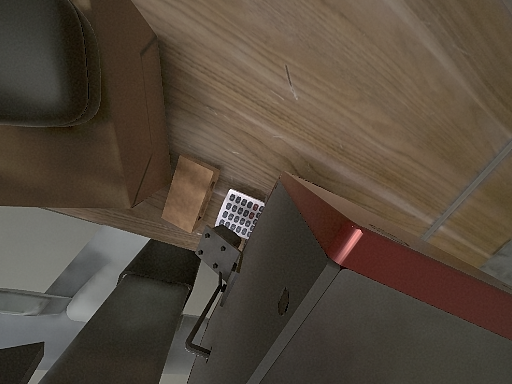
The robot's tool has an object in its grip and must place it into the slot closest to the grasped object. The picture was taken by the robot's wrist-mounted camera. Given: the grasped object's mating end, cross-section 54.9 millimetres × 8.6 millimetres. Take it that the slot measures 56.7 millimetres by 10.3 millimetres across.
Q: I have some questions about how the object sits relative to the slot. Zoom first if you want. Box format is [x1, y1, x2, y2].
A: [170, 150, 270, 250]
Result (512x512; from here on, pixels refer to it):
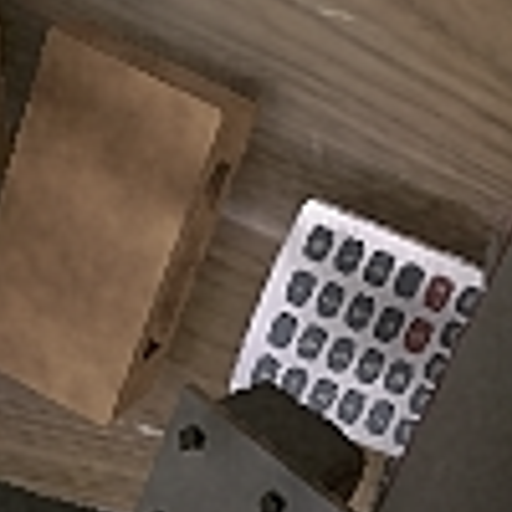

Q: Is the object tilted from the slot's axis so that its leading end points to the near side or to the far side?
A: Near side

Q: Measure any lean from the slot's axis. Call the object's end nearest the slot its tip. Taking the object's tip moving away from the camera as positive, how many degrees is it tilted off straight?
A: -9.9°

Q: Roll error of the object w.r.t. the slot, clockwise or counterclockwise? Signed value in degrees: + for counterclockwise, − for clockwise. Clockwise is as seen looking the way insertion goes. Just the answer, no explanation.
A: -1.5

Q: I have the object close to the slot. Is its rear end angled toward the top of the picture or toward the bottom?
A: Top

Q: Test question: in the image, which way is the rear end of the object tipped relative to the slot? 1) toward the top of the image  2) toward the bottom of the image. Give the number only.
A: 1

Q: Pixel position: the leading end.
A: (263, 291)

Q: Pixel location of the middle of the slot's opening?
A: (185, 263)

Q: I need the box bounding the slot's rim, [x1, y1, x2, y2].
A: [143, 161, 229, 360]

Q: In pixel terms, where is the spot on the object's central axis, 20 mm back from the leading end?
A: (339, 322)

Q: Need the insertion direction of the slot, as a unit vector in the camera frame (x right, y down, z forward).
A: [-0.89, -0.44, 0.07]

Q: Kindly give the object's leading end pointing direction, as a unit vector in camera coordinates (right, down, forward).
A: [-0.91, -0.39, -0.11]

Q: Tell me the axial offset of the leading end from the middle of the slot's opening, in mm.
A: 20.4 mm

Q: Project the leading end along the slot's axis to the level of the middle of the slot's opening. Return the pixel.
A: (190, 254)

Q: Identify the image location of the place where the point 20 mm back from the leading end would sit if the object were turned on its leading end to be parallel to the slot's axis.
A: (335, 329)
